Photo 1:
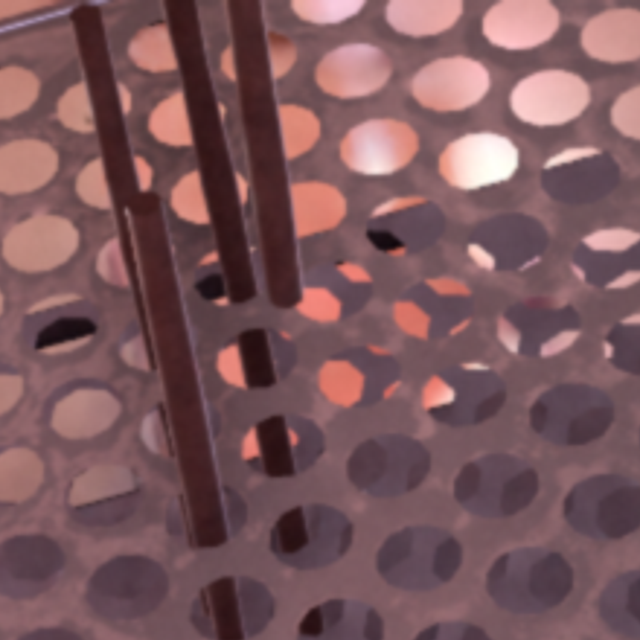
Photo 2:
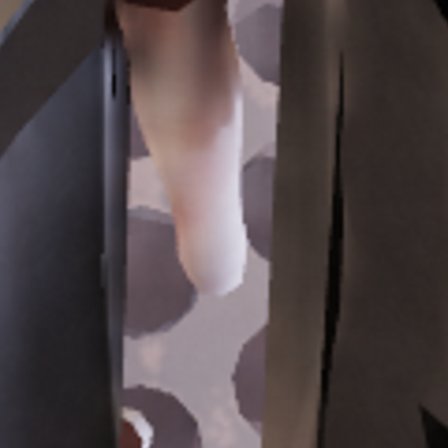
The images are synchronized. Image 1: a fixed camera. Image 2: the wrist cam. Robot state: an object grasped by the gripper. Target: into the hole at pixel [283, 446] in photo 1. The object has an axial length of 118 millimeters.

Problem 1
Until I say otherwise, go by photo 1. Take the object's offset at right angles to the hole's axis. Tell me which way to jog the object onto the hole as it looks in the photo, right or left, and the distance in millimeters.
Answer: Left, 2.9 millimeters
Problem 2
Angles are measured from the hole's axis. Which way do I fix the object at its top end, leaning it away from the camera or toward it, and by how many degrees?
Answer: Toward the camera, 4°
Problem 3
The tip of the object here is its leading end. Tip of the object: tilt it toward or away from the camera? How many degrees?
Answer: Away, 4°
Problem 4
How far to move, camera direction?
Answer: 3.2 mm away from the camera.
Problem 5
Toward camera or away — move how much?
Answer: 3.2 mm away from the camera.
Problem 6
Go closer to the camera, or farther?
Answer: Farther.
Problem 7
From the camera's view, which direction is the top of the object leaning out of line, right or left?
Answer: Right
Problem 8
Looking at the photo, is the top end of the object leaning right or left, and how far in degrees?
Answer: Right, 2°
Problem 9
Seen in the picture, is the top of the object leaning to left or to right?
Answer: right
